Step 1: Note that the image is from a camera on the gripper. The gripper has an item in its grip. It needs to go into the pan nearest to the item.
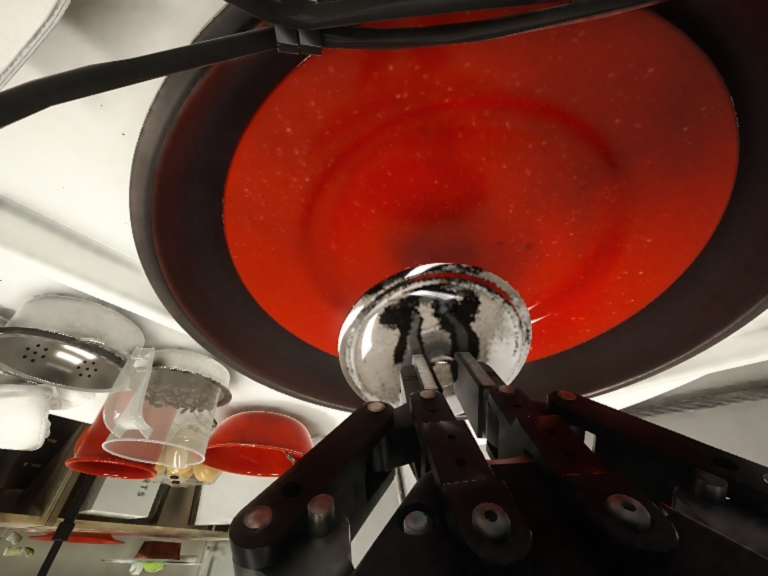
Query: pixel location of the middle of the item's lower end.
(435, 349)
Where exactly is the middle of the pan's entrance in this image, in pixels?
(456, 321)
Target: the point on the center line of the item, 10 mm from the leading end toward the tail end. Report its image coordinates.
(439, 362)
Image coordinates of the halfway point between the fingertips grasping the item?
(439, 373)
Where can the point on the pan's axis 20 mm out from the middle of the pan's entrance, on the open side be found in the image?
(460, 353)
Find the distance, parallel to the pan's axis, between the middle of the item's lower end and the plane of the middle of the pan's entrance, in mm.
18.7 mm
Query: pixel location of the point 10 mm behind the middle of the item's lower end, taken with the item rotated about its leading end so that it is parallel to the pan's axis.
(436, 367)
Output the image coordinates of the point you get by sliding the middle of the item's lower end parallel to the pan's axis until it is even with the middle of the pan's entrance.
(432, 319)
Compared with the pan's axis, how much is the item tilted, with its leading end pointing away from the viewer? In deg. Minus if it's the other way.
+21.0
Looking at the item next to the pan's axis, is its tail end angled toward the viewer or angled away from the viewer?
Toward
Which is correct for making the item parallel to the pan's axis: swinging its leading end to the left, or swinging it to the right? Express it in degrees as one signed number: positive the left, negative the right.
-8.5
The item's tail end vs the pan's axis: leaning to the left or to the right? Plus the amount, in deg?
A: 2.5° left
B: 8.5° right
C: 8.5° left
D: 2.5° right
B
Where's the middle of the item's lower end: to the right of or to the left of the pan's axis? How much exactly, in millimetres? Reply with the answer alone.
12.5 mm left
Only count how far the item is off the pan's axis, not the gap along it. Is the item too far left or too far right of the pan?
left
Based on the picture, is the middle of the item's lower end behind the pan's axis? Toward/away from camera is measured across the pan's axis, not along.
No
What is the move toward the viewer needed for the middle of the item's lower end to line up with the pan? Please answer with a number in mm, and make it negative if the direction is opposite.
-3.9
